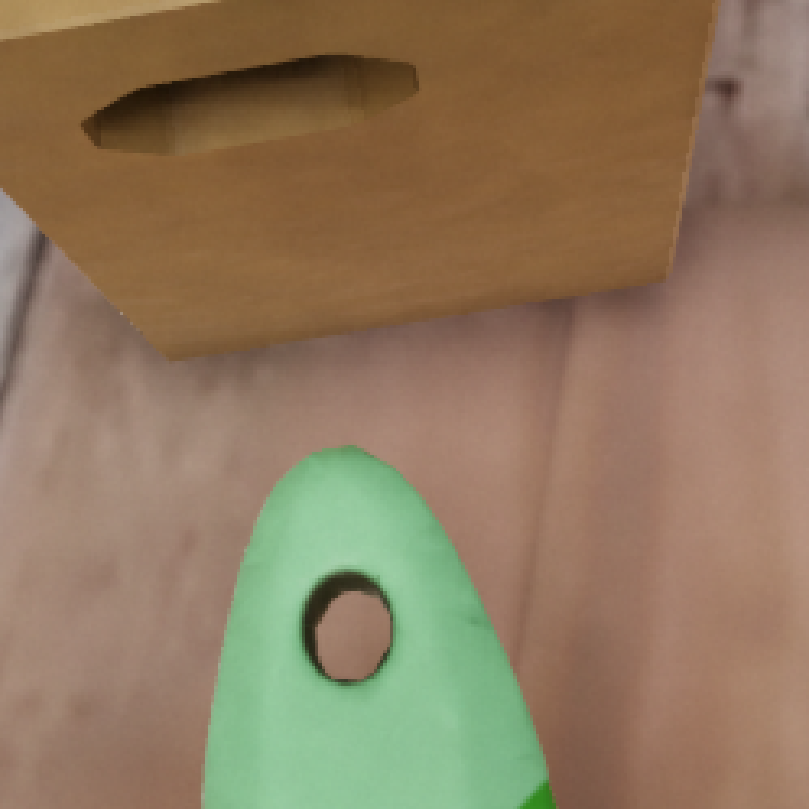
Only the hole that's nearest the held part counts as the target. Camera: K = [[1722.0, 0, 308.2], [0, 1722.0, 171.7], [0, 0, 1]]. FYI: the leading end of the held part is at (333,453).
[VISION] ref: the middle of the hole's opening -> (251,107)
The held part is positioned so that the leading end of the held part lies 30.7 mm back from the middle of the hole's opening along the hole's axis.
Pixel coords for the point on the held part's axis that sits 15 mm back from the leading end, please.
(355,632)
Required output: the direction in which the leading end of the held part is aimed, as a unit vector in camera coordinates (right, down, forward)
[-0.11, -0.87, 0.49]
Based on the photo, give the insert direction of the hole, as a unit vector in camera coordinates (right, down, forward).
[-0.13, -0.93, 0.35]
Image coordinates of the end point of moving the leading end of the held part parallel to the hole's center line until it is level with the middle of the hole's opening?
(288,117)
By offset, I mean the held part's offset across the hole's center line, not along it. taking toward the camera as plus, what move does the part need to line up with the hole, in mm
+3.3 mm
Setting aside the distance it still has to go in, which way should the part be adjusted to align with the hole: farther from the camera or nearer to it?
Nearer
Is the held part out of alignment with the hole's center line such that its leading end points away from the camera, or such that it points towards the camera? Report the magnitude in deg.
9° away
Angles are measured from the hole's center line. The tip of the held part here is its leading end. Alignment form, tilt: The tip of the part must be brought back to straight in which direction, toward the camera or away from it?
The tip must be brought back 9° toward the camera.
